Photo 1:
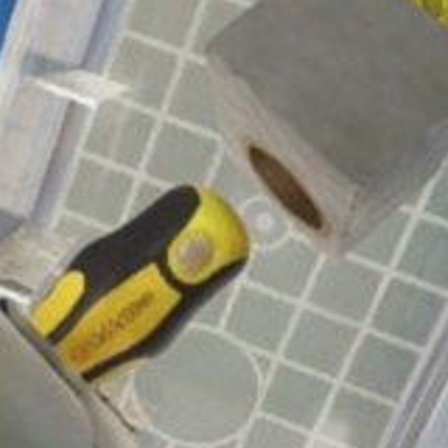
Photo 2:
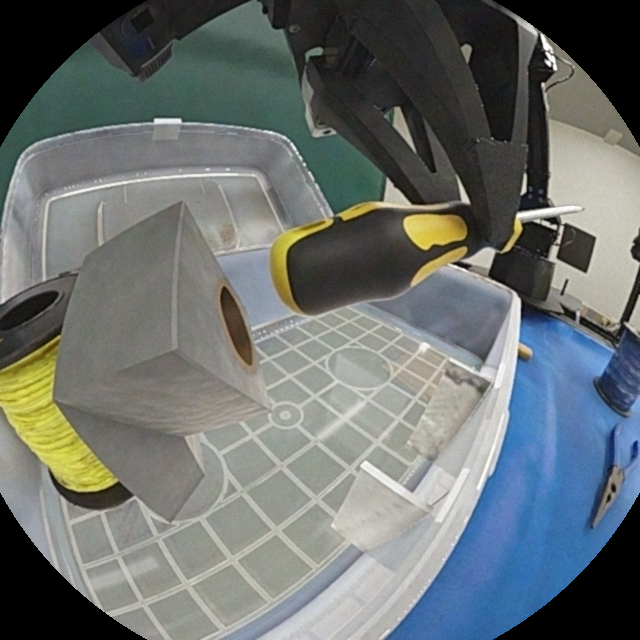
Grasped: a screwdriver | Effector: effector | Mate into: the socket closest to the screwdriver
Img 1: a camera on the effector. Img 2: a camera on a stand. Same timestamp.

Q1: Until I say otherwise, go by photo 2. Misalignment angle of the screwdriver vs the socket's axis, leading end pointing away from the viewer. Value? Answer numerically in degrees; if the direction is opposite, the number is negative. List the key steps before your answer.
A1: Leading end at [272, 282]
50 mm back along its center line: [430, 236]
If it were straight, that would be at [430, 235]
The difference has a component of 0.4 px toward the viewer
At about 1.76 px/mm, that's 0.4 / 1.76 = 0.2 mm
Its back end leans asin(0.2 / 50) = 0° that way
Answer: 0
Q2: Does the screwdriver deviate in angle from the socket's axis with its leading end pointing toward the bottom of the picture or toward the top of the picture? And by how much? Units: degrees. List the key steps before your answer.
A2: Leading end at [272, 282]
50 mm back along its center line: [430, 236]
If it were straight, that would be at [430, 235]
The difference has a component of 1.2 px toward the bottom of the picture
At about 3.18 px/mm, that's 1.2 / 3.18 = 0.4 mm
Its back end leans asin(0.4 / 50) = 0° that way
Answer: 0°
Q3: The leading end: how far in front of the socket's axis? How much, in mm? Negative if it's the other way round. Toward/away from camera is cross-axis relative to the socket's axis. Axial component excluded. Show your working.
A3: Photo 2: leading end at [272, 282], socket at [237, 325]
Photo 1: leading end at [232, 209], socket at [283, 187]
Let g be the gap along the axis, d the offset away from photo 2's camera, and s the offset downward in photo 2
s ≈ -8.4 mm
In photo 2 it looks 12.5 mm out along the axis: 0.97 g + 0.23 d + 0.01 s = 12.5
In photo 1 it looks -3.8 mm across the axis (down is positive): 0.79 d - 0.61 s = -3.8
Solving: g = 15.7 mm, d = -11.3 mm
Answer: 11.3
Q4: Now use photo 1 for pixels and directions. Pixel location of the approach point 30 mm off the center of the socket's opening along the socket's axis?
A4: [191, 266]
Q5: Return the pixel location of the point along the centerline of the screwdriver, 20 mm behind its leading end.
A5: [163, 266]
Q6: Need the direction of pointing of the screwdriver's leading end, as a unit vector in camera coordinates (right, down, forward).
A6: [0.77, -0.62, 0.13]
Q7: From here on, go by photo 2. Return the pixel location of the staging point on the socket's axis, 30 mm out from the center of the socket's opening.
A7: [326, 294]
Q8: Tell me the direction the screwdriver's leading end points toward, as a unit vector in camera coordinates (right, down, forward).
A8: [-0.94, 0.32, -0.09]
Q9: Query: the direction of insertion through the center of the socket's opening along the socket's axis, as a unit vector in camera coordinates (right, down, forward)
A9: [-0.94, 0.33, -0.09]
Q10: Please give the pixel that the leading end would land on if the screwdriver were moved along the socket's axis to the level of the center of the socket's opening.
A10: [219, 302]
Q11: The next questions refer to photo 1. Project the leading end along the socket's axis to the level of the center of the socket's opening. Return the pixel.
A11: [283, 165]
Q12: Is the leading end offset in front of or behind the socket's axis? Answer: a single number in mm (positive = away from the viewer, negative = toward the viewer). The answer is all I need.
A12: -13.5
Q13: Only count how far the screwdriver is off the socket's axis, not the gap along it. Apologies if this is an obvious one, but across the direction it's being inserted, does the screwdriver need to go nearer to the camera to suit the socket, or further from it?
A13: further
